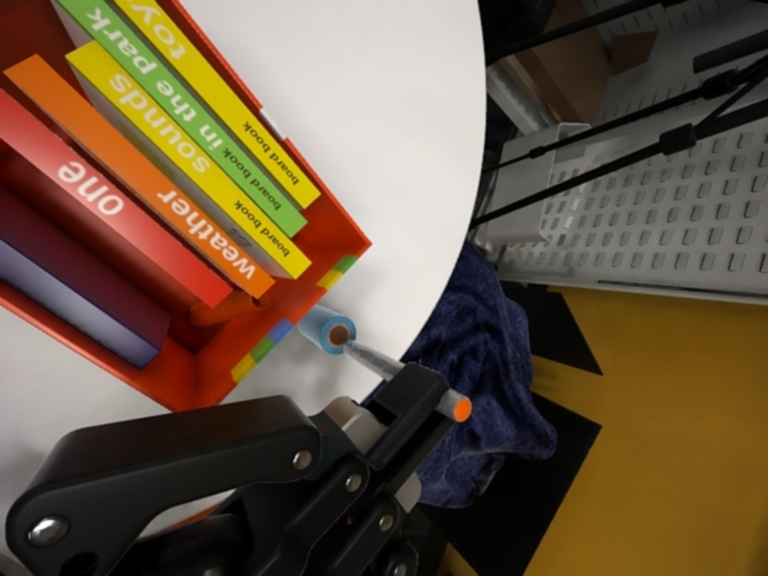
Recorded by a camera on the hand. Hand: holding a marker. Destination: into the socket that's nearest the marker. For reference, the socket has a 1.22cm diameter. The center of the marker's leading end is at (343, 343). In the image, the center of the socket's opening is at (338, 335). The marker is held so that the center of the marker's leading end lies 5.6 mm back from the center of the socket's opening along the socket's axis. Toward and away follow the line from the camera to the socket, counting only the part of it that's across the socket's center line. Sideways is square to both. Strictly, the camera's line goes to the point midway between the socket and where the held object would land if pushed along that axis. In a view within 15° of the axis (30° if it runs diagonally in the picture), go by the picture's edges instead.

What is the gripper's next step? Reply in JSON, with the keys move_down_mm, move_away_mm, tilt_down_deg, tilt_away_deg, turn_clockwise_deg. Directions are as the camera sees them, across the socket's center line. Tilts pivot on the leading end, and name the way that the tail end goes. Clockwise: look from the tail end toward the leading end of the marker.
{"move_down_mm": -2.8, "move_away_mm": -2.5, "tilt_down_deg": 1, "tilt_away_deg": 0, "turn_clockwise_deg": 0}
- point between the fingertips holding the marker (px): (435, 385)
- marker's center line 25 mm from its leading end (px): (362, 354)
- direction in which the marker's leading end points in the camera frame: [-0.51, -0.08, 0.86]
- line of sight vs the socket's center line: 26 degrees
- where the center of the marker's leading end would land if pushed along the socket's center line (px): (339, 341)
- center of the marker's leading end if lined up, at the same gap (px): (342, 337)
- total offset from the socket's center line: 3.7 mm
